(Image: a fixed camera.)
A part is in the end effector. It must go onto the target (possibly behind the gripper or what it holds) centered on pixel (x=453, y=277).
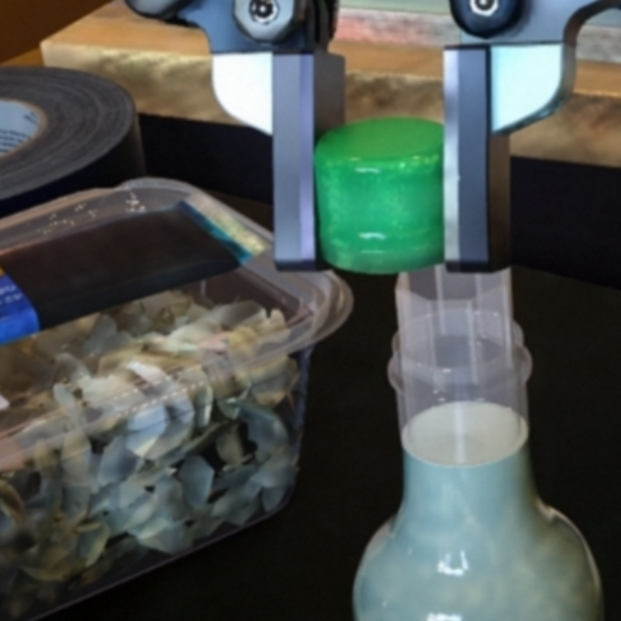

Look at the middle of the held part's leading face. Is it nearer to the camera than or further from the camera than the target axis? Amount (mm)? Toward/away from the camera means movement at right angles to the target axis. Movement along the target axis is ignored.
nearer, 1.5 mm
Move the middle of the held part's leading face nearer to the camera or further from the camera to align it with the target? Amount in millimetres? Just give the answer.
further, 1.5 mm
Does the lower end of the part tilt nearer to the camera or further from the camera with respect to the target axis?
nearer
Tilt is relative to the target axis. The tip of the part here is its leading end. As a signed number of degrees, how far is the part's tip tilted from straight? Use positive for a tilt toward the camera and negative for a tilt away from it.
+4°
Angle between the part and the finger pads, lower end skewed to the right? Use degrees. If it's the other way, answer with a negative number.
-1
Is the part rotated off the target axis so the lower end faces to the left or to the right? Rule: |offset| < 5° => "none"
none
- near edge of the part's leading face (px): [394, 274]
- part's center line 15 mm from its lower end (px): [386, 164]
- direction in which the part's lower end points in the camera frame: [0.09, 0.92, 0.39]
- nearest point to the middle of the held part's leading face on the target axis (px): [450, 237]
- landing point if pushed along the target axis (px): [396, 286]
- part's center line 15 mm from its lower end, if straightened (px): [385, 166]
